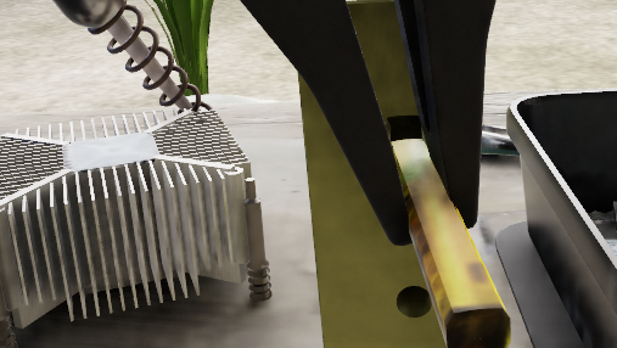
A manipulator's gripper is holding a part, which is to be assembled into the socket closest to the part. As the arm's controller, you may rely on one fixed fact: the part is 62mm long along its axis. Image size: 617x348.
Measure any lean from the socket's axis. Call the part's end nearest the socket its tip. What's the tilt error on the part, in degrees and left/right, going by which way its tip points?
8° left

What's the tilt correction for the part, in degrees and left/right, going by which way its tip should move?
8° right

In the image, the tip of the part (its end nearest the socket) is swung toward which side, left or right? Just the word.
left
